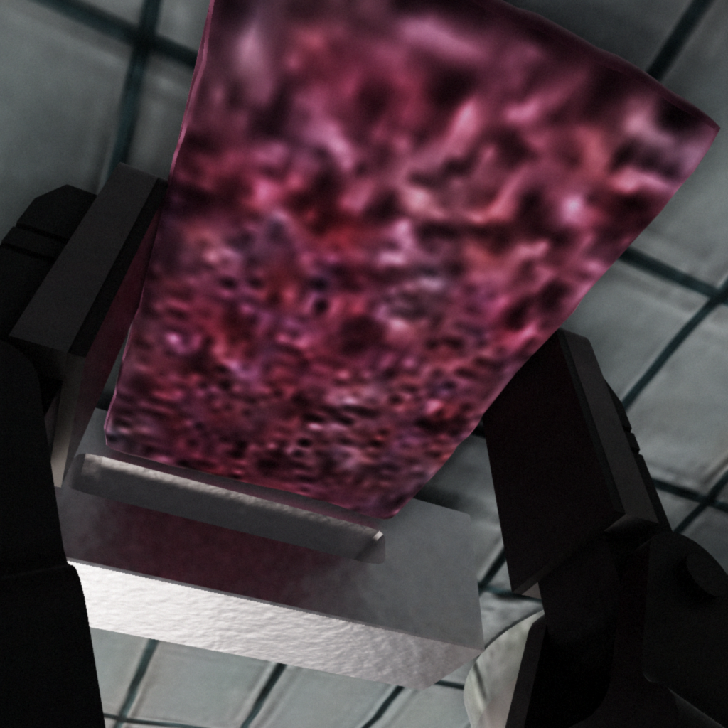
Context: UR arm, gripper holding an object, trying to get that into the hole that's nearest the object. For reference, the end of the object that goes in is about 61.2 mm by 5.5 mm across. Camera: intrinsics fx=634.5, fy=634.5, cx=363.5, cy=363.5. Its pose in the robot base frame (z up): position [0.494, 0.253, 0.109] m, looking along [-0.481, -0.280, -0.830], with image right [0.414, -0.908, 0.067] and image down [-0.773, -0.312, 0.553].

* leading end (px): (257, 480)
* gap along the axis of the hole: 3 mm

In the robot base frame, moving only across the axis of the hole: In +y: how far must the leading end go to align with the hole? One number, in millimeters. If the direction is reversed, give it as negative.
2

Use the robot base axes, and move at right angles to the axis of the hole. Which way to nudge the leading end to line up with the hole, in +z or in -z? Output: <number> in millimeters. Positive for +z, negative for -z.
6
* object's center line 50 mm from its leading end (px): (358, 300)
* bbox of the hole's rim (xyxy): [65, 454, 385, 563]

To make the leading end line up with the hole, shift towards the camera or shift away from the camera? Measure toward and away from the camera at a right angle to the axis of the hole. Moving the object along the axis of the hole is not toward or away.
towards

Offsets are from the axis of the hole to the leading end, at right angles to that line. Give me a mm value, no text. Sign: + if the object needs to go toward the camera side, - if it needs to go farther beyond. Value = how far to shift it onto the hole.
7

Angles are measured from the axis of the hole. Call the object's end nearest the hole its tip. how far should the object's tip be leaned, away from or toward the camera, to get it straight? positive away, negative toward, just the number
+2°

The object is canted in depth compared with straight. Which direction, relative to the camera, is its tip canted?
Toward the camera

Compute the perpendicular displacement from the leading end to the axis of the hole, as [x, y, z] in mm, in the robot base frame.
[-1.3, 2.1, 6.1]
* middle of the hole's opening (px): (238, 511)
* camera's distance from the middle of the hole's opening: 13.0 cm

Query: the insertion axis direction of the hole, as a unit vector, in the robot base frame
[-0.98, 0.00, -0.21]

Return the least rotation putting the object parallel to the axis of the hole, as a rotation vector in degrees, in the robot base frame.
[0, -2, 0]
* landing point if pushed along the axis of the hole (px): (253, 487)
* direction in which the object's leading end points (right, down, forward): [-0.41, 0.66, 0.62]

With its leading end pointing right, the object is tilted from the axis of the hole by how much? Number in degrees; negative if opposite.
1

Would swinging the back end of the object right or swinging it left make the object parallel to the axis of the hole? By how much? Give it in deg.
right, 1°

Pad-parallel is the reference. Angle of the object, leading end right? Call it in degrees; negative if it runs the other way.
-1
